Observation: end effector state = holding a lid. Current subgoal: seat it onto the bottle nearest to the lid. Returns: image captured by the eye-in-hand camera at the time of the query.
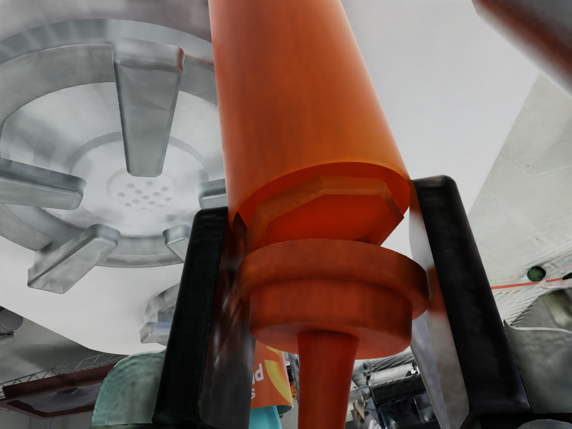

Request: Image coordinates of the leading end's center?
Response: (330, 278)
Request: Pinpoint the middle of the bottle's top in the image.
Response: (326, 237)
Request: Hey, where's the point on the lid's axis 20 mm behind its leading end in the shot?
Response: (329, 393)
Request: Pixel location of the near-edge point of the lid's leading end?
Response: (316, 233)
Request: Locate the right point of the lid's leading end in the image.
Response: (427, 276)
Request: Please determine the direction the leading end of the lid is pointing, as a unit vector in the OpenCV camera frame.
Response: [0.07, -0.84, 0.53]
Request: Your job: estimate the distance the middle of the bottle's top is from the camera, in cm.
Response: 7.3 cm
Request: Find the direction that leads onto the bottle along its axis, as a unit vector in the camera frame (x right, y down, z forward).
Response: [-0.20, -0.81, 0.56]
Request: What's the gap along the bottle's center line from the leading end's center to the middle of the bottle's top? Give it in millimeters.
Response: 5.7 mm
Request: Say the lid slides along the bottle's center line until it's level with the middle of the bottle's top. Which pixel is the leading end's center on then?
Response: (322, 253)
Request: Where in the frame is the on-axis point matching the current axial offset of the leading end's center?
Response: (334, 263)
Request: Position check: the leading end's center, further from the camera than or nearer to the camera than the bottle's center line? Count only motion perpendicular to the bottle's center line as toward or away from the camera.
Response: Further
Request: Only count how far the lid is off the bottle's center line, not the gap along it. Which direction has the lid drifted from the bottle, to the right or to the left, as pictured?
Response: It has drifted to the left.
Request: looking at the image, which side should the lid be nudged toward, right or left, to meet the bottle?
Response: right
